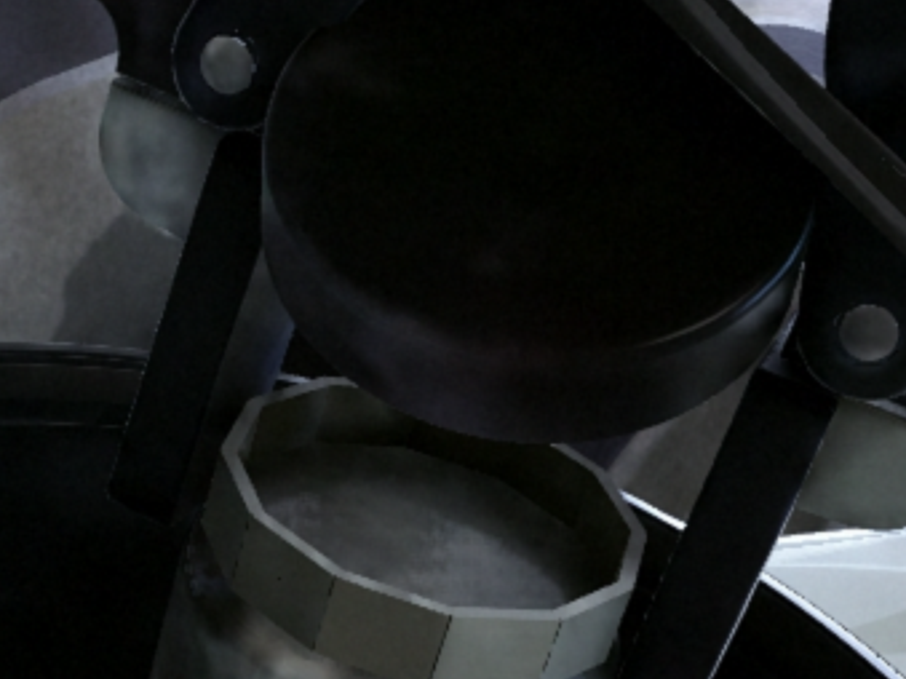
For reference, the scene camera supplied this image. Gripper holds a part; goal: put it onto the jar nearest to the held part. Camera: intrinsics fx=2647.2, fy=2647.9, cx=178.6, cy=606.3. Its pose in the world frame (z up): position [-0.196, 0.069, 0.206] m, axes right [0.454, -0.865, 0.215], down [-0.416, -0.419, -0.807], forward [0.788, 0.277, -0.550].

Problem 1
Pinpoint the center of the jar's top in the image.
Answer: (435, 491)
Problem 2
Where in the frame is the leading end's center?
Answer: (528, 228)
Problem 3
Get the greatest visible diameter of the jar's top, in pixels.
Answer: 433 px
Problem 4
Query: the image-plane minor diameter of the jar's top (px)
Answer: 214 px
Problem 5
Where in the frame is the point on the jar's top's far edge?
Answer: (467, 395)
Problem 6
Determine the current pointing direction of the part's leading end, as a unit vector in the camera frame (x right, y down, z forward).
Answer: [0.00, 0.53, 0.85]
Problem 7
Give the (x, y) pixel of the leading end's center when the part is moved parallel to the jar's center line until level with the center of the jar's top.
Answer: (445, 485)
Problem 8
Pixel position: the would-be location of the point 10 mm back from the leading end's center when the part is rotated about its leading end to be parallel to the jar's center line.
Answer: (564, 119)
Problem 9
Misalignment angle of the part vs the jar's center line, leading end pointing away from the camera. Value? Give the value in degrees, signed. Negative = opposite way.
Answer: 26
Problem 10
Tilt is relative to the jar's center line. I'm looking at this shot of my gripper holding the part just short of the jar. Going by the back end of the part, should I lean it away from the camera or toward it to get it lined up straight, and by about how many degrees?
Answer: Away from the camera, 26°
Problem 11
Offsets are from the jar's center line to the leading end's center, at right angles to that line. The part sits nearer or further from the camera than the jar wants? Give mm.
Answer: Further, 2 mm.
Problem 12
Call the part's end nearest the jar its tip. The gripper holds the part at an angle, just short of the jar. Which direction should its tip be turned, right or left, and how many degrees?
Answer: Left, 6 degrees
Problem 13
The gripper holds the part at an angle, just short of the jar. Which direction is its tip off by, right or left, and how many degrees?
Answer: Right, 6 degrees
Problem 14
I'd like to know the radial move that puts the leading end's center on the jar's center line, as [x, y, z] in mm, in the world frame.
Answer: [-1.6, 0.3, 0.0]
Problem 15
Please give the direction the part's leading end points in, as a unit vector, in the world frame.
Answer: [0.45, 0.01, -0.90]
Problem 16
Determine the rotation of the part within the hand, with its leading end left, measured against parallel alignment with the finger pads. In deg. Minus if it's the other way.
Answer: -3
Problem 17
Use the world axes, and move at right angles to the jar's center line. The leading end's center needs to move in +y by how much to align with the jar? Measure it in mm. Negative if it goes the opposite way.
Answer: 0
